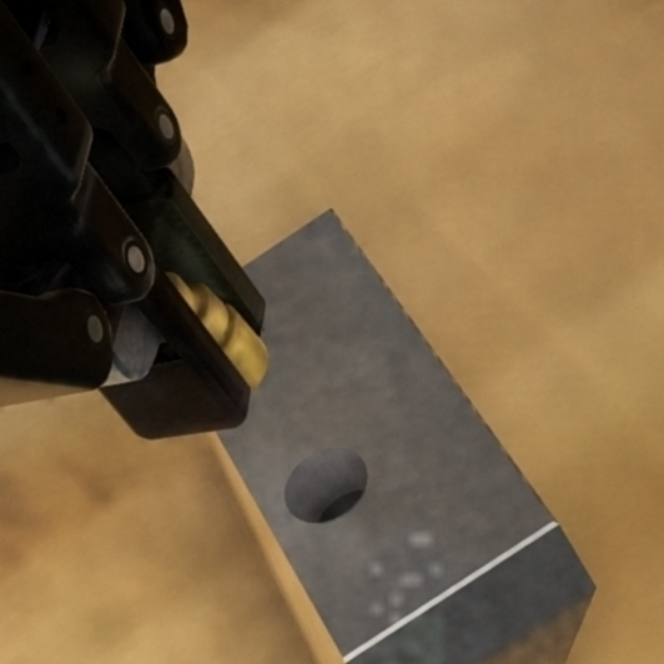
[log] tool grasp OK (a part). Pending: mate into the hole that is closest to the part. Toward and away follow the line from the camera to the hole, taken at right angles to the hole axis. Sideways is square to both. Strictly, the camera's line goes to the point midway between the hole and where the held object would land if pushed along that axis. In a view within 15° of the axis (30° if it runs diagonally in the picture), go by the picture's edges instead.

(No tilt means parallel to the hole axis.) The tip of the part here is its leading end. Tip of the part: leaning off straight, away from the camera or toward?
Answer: Toward
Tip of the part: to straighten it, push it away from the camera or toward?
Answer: Away
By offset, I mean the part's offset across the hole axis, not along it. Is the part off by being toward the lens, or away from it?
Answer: Away from the lens, 4.0 mm.
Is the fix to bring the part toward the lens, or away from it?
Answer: Toward the lens, 4.0 mm.
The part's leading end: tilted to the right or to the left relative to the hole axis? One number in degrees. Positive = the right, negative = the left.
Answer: 3.0
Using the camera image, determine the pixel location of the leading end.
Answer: (229, 373)
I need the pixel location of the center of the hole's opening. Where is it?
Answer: (325, 484)
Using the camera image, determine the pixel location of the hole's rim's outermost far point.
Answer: (305, 457)
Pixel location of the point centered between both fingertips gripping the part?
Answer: (207, 375)
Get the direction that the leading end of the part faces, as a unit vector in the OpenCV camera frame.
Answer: [0.49, 0.55, 0.67]
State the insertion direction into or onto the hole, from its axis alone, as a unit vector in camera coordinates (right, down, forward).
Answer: [0.43, 0.57, 0.70]
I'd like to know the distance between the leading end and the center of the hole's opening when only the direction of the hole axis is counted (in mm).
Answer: 33.6 mm
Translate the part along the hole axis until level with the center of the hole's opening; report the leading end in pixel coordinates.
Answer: (306, 477)
